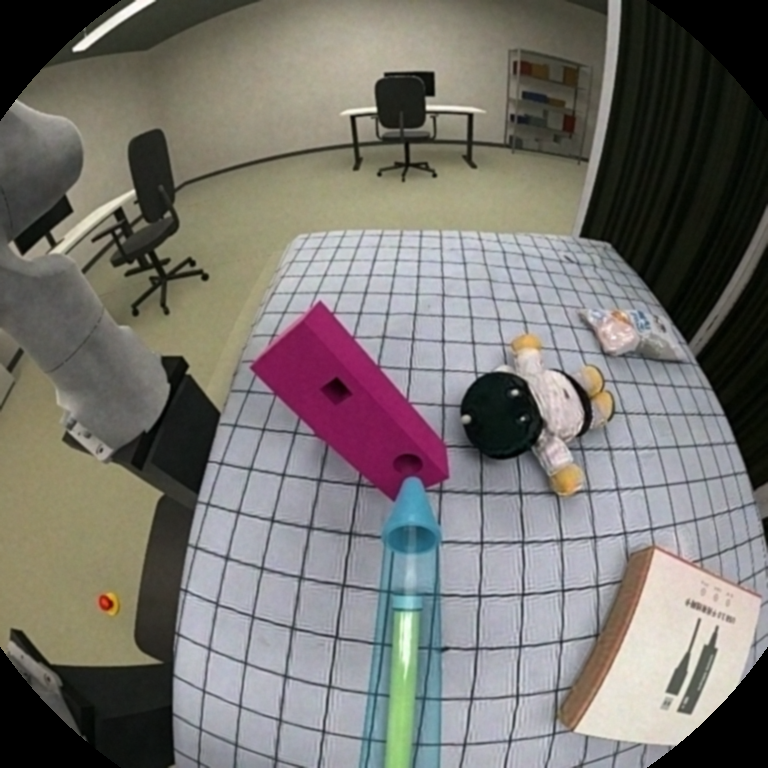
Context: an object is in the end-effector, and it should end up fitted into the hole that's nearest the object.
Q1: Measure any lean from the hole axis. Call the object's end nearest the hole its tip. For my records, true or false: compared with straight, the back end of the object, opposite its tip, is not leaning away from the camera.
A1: True
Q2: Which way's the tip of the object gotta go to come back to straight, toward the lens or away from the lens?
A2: Toward
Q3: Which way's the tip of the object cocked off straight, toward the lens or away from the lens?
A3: Away
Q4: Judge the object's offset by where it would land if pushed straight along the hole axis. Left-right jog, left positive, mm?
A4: 3 mm
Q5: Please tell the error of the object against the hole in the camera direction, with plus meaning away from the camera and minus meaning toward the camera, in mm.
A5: -4 mm
